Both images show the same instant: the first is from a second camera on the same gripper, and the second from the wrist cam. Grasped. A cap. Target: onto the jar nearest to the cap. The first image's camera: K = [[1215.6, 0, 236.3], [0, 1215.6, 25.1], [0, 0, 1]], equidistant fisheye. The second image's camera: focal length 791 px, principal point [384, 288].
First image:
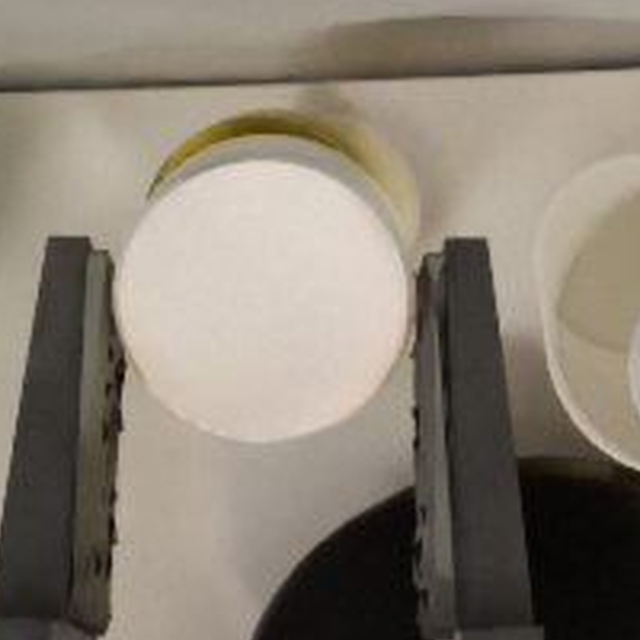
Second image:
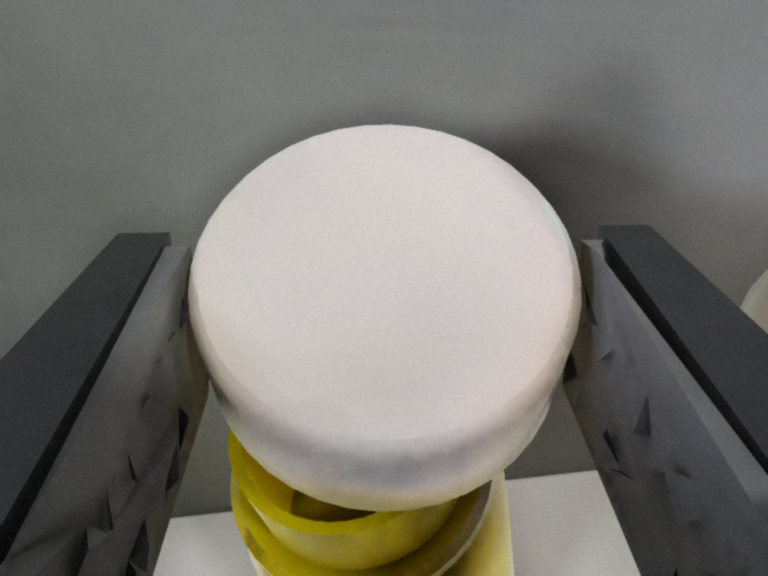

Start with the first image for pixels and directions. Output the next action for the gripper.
Tilt the cap's back end 9° to the left and 6° toward the top of the picture, pivoting on its leading end. Move the cap 0.74 cm to the left and 0.18 cm toward the top of the picture. Then slide it straight on.
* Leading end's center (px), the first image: [269, 273]
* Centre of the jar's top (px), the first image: [237, 243]
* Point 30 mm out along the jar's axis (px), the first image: [170, 268]
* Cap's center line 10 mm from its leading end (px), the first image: [264, 294]
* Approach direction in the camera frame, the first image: [0.23, 0.09, 0.97]
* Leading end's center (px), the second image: [384, 346]
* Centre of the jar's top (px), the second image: [341, 420]
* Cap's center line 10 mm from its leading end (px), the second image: [384, 289]
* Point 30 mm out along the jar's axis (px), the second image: [267, 244]
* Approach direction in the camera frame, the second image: [0.16, 0.61, 0.78]
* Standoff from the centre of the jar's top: 1.61 cm
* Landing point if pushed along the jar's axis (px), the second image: [408, 428]
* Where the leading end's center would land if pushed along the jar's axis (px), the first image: [295, 258]

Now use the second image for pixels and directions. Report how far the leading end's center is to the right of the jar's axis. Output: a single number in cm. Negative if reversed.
+0.66

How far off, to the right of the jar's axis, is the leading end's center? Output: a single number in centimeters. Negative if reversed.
+0.66
